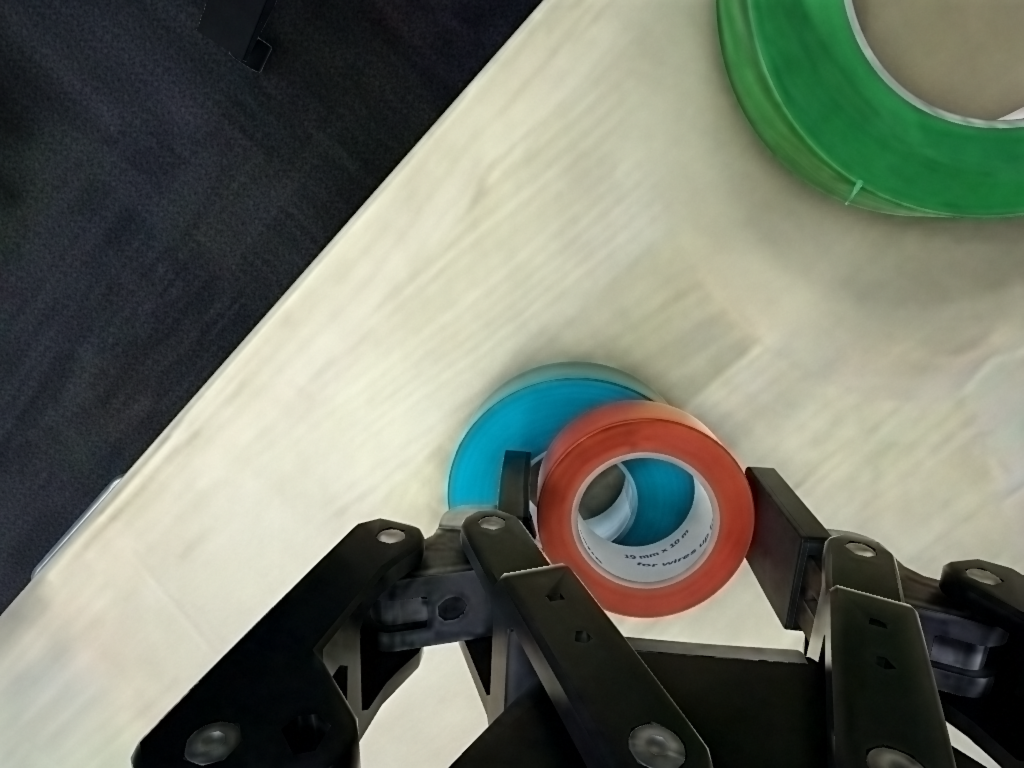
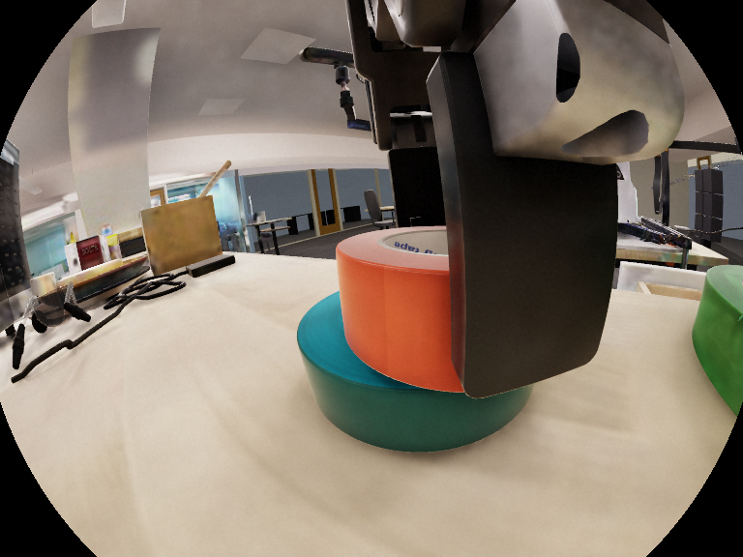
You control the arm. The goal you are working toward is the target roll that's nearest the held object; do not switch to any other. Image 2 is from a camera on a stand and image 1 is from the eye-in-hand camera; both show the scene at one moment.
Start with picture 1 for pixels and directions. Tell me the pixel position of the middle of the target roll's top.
(574, 502)
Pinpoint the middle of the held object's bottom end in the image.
(633, 490)
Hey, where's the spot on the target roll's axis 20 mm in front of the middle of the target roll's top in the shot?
(577, 538)
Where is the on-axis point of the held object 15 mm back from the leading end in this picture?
(641, 513)
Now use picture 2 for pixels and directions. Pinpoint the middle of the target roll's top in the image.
(420, 306)
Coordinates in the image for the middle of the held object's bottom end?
(455, 320)
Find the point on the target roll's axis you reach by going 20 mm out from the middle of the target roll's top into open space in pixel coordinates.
(415, 238)
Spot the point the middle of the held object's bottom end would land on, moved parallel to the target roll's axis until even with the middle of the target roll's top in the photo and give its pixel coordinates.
(454, 327)
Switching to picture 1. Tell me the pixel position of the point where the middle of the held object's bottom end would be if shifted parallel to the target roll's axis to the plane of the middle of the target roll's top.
(632, 487)
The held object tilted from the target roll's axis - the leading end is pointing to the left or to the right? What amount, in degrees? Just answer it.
Left, 1 degree
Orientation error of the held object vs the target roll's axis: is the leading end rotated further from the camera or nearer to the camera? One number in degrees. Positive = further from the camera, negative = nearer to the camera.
3
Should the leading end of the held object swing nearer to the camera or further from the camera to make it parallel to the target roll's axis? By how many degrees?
Nearer, 3 degrees
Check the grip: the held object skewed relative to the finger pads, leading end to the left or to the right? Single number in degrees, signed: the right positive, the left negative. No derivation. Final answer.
1
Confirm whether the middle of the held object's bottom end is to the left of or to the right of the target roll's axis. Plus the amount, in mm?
Right, 16 mm
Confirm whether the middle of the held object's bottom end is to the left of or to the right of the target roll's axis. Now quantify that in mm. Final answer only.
Right, 16 mm
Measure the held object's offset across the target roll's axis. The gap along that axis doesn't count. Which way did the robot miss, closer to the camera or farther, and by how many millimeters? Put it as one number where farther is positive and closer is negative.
-2 mm
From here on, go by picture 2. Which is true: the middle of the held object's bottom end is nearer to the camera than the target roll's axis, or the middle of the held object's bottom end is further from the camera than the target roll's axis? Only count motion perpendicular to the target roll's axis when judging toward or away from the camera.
Nearer
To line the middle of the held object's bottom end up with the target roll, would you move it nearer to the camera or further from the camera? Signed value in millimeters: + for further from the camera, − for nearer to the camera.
14
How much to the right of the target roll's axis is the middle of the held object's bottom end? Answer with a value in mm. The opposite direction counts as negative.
9
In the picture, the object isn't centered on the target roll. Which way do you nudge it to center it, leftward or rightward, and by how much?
Leftward, 9 mm
